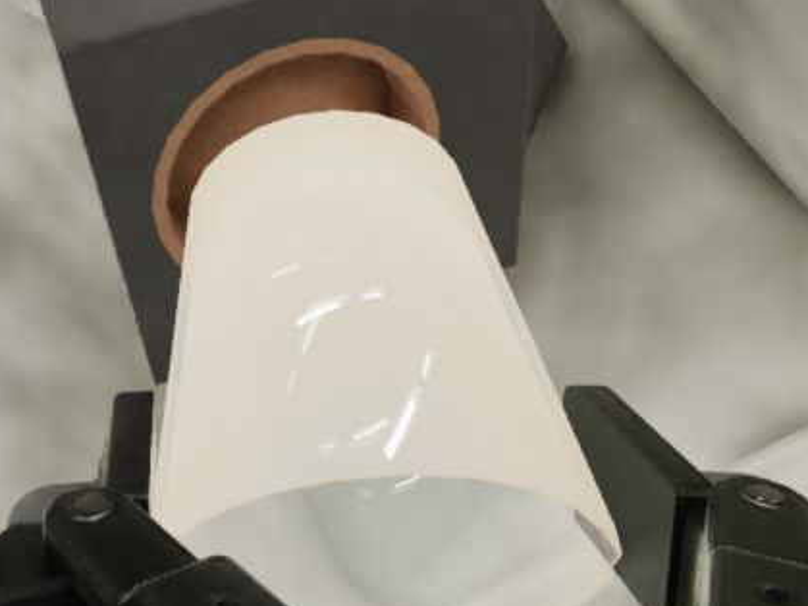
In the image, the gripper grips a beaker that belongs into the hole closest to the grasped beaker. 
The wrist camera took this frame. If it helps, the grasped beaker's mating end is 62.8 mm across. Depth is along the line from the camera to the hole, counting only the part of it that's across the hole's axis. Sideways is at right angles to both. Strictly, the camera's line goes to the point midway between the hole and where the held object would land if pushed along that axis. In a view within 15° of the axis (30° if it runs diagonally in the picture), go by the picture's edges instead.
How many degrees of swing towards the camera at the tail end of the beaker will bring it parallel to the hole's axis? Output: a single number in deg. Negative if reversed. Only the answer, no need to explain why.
0

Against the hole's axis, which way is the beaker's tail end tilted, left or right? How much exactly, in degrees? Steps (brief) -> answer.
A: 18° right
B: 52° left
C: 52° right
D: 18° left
Leading end at (324, 215)
50 mm back along its center line: (352, 415)
If it were straight, that would be at (432, 379)
The difference has a component of 87.2 px left
At about 5.58 px/mm, that's 87.2 / 5.58 = 15.6 mm
Its tail end leans asin(15.6 / 50) = 18° that way, so its leading end points right
=> D
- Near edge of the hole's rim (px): (236, 81)
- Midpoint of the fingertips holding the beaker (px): (349, 419)
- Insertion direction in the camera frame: [-0.27, -0.57, 0.78]
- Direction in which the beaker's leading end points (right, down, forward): [0.00, -0.71, 0.70]
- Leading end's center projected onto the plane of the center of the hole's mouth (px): (300, 178)
